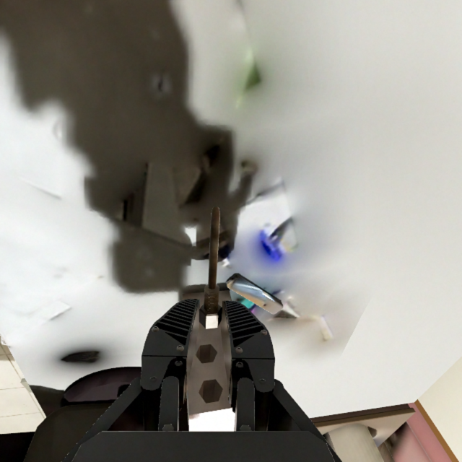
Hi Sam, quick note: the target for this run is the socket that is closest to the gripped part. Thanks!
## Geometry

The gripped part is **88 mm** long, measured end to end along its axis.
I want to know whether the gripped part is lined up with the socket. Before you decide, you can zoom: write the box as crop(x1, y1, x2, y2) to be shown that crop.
crop(110, 220, 290, 400)
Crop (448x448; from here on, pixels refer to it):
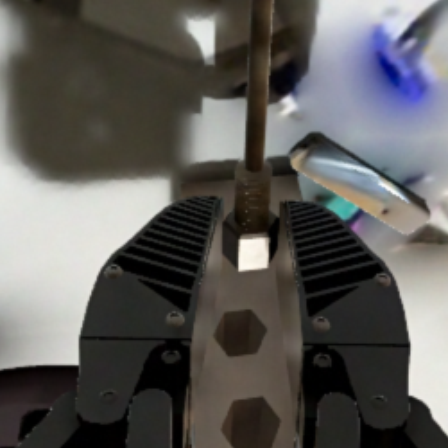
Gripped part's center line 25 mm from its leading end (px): [253, 183]

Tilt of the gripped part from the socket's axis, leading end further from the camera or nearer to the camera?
Nearer

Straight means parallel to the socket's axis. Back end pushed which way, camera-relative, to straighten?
Toward the camera.
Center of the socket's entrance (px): [240, 332]
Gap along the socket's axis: 34.6 mm
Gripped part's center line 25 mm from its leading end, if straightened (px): [253, 194]

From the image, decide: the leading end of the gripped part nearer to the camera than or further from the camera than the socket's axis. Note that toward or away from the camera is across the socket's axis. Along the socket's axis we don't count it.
Further
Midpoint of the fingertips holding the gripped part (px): [250, 230]
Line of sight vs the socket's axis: 31°
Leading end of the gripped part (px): [249, 253]
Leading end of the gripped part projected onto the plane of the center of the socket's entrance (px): [245, 322]
